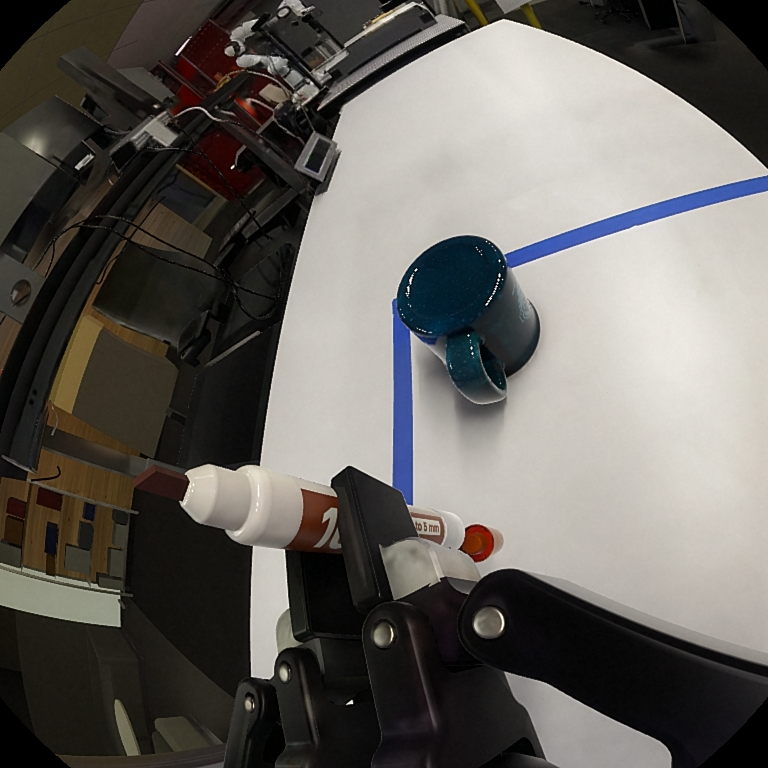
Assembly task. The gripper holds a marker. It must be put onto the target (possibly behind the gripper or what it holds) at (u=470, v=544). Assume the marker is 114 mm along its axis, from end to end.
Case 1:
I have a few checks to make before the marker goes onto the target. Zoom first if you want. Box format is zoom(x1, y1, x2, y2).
zoom(410, 470, 510, 570)
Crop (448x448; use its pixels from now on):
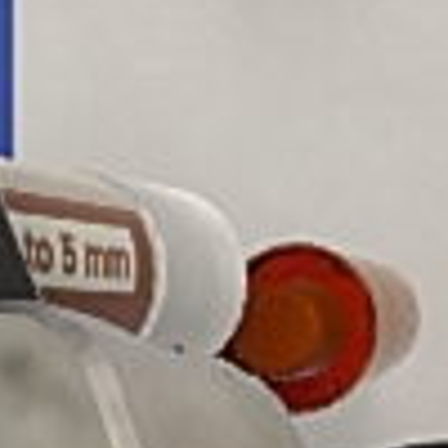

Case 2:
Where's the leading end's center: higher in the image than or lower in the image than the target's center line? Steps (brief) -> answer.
Leading end at (157, 284), target at (273, 331)
Gap along the axis ≈ 23.2 mm
Pushed straight on, it lands at (256, 281)
Its miss has a component of 51.6 px up in the image
Scale that way ≈ 9.42 px/mm
Offset = 51.6 / 9.42 = 5.5 mm
Answer: Higher

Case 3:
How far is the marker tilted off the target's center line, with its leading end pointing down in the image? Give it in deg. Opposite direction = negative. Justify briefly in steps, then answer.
Leading end at (157, 284)
10 mm back along its center line: (103, 280)
If it were straight, that would be at (104, 284)
The difference has a component of 4.7 px up in the image
At about 11.43 px/mm, that's 4.7 / 11.43 = 0.4 mm
Its back end leans asin(0.4 / 10) = 2° that way, so its leading end points down in the image
Answer: +2

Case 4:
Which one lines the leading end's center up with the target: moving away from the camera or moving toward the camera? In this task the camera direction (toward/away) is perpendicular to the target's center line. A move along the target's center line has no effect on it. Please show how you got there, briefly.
Leading end at (157, 284), target at (273, 331)
Gap along the axis ≈ 23.2 mm
Pushed straight on, it lands at (256, 281)
Its miss has a component of 14.2 px away from the camera
Scale that way ≈ 8.94 px/mm
Offset = 14.2 / 8.94 = 1.6 mm
Answer: Toward

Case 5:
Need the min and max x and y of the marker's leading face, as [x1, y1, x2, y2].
[71, 187, 248, 380]

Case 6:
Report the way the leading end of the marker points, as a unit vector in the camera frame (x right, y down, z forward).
[0.60, 0.39, 0.70]
